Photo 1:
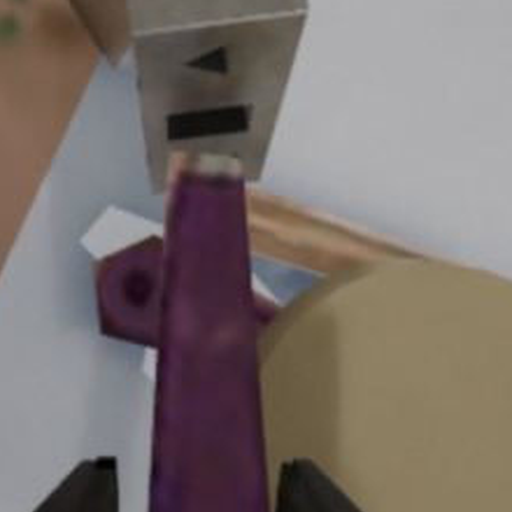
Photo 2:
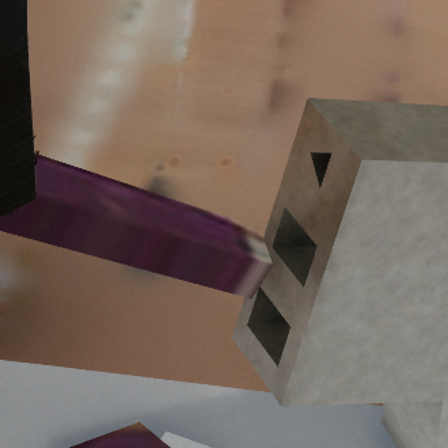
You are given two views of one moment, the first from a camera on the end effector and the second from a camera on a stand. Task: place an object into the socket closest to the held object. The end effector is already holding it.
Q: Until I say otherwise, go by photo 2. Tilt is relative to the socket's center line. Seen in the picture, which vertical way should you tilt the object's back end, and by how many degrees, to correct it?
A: Down, 15°

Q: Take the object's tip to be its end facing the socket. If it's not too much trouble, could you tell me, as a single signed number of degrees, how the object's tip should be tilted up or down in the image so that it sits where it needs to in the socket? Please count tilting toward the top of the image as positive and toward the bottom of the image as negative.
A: +15°

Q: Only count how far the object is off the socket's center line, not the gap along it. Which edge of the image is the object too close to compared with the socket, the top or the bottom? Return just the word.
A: bottom

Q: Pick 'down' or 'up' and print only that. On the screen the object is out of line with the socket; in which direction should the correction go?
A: up

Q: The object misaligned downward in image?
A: Yes

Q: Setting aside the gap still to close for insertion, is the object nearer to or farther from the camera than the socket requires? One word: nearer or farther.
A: farther

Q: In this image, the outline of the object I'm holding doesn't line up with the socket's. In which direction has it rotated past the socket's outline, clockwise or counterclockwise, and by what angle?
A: Clockwise, 5°.
